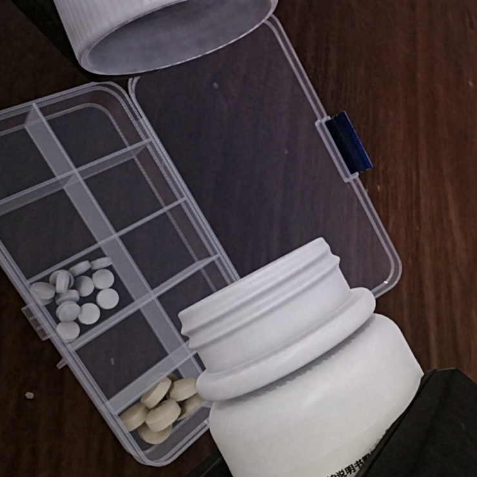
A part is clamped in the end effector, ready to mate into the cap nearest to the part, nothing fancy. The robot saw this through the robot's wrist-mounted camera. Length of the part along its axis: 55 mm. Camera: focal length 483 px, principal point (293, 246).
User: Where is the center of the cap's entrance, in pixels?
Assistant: (182, 36)

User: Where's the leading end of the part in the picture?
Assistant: (251, 273)

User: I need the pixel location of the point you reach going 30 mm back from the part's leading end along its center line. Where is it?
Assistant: (343, 445)

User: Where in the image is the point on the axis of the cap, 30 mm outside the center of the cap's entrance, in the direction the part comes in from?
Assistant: (254, 230)

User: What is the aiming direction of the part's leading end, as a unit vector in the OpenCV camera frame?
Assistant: [-0.47, -0.88, 0.00]

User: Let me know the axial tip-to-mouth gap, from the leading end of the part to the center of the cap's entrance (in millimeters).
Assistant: 36.0 mm

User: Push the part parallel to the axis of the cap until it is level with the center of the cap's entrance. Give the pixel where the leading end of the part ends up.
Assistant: (162, 39)

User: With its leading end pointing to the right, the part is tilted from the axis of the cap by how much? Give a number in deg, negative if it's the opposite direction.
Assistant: -7

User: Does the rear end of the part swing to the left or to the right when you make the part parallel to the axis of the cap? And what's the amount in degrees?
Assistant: left, 7°

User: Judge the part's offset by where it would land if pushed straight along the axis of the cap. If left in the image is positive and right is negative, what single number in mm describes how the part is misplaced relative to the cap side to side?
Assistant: +2.7 mm

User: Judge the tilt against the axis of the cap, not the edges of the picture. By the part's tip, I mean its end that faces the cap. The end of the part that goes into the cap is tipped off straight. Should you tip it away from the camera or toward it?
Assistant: toward

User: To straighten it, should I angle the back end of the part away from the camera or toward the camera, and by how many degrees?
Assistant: Away from the camera, 11 degrees

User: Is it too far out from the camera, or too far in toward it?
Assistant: Too far in toward the camera, 1.7 mm.

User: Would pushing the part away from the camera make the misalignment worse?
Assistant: No
